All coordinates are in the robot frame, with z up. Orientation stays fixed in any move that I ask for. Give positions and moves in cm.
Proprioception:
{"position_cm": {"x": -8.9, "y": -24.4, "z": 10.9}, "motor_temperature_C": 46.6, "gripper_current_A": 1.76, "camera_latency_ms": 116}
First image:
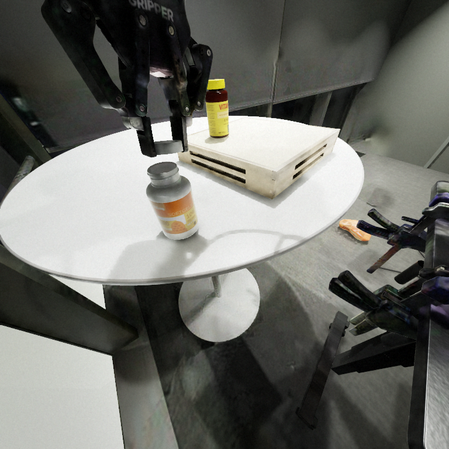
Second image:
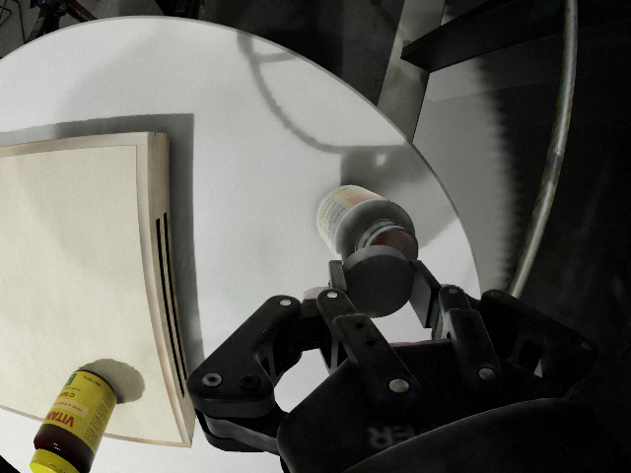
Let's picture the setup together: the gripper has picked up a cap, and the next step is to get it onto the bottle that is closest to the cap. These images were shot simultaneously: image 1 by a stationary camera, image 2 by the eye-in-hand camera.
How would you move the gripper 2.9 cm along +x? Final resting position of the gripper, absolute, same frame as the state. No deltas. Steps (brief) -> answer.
Now at {"x": -8.9, "y": -24.4, "z": 10.9}
Move by {"x": 2.9, "y": 0.0, "z": 0.0}
x: -8.9 + 2.9 = -6.0
y: -24.4 + 0.0 = -24.4
z: 10.9 + 0.0 = 10.9
Answer: {"x": -6.0, "y": -24.4, "z": 10.9}
